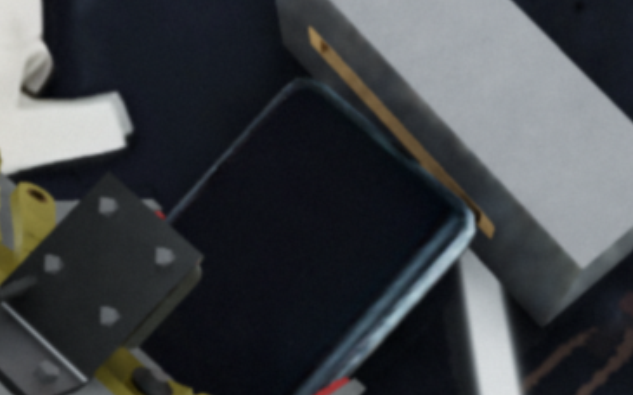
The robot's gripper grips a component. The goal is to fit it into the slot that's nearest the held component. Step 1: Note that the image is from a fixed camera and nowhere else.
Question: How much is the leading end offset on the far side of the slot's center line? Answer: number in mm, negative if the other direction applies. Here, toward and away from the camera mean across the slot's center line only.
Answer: -2.0
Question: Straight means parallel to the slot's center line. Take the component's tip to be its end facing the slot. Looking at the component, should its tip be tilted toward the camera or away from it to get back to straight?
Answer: away
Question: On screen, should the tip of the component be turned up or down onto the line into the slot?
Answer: down
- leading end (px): x=394, y=145
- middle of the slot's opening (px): x=398, y=130
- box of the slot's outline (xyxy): [319, 37, 482, 225]
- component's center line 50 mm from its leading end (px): x=287, y=262
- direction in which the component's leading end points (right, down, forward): [0.67, -0.74, 0.11]
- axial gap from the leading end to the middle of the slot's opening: 4.6 mm
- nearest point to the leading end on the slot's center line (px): x=387, y=139
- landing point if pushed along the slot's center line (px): x=405, y=136
